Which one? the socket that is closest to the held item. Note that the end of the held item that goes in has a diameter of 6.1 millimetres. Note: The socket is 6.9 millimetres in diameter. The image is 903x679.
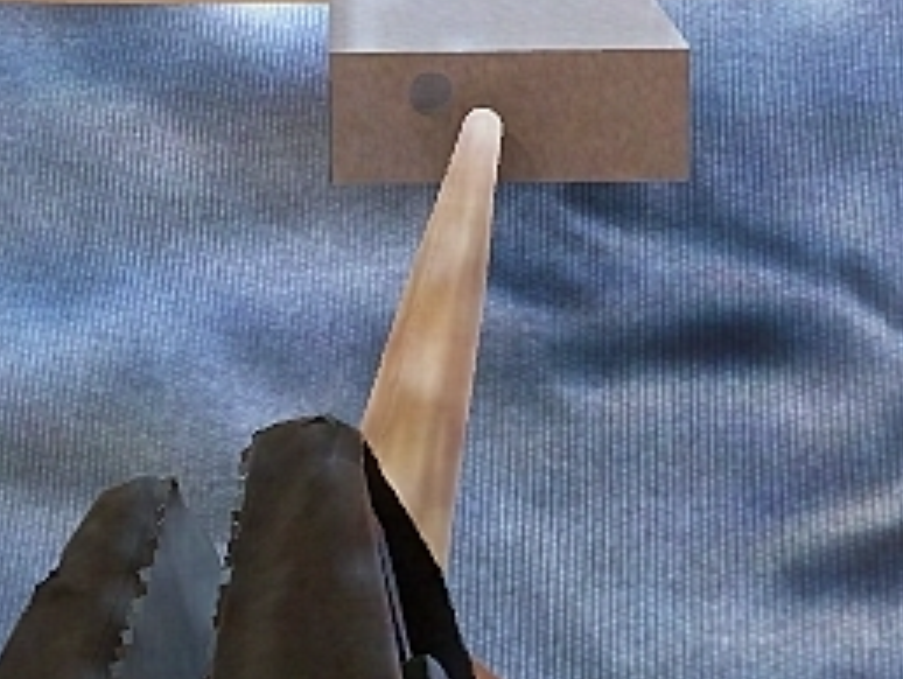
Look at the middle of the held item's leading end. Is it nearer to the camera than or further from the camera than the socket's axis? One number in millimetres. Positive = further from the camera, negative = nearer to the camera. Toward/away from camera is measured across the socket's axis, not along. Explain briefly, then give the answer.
Leading end at [482, 126], socket at [431, 94]
Gap along the axis ≈ 4.4 mm
Pushed straight in, it lands at [480, 118]
Its miss has a component of 34.0 px further from the camera
Scale that way ≈ 6.55 px/mm
Offset = 34.0 / 6.55 = 5.2 mm
So: 5.2
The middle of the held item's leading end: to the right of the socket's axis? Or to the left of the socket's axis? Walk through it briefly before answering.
Leading end at [482, 126], socket at [431, 94]
Gap along the axis ≈ 4.4 mm
Pushed straight in, it lands at [480, 118]
Its miss has a component of 42.6 px to the right
Scale that way ≈ 6.67 px/mm
Offset = 42.6 / 6.67 = 6.4 mm
So: right
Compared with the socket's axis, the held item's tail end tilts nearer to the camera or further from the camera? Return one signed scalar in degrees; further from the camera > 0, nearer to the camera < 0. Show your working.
If it were straight, the held item would be seen about 16° from end-on
It's seen about 9° from end-on
Its tail end leans 16 - 9 = 7° nearer to the camera, so its leading end points further from the camera
So: -7
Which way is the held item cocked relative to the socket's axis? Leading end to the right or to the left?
right
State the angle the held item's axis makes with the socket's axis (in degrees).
9
